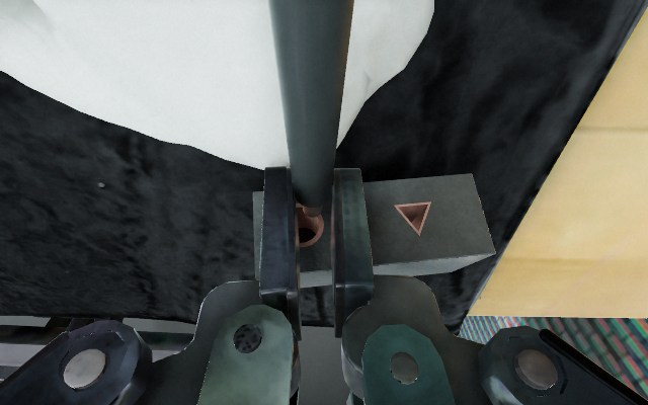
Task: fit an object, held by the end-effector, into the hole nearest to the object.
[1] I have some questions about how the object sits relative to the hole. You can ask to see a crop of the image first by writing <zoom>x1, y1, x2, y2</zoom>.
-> <zoom>260, 130, 400, 270</zoom>
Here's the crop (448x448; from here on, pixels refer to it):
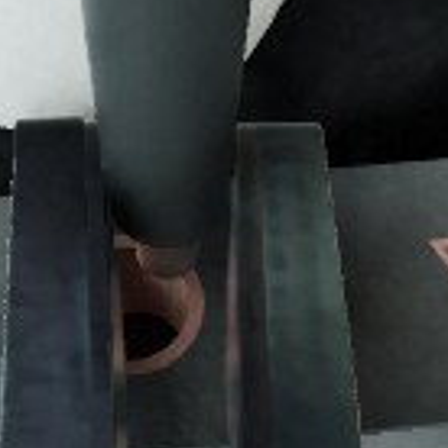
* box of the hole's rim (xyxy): [68, 246, 189, 360]
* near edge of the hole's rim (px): [132, 360]
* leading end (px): [167, 250]
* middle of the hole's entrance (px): [129, 302]
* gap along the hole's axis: 0.6 mm
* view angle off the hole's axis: 18°
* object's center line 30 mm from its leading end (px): [166, 90]
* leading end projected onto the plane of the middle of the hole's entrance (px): [167, 252]
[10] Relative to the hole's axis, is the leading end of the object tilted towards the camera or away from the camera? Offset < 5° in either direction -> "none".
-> none
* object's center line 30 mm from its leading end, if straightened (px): [165, 97]
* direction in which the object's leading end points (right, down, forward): [-0.03, 0.38, 0.92]
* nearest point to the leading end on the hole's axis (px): [128, 300]
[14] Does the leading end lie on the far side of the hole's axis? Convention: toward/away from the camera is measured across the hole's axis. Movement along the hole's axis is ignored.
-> yes
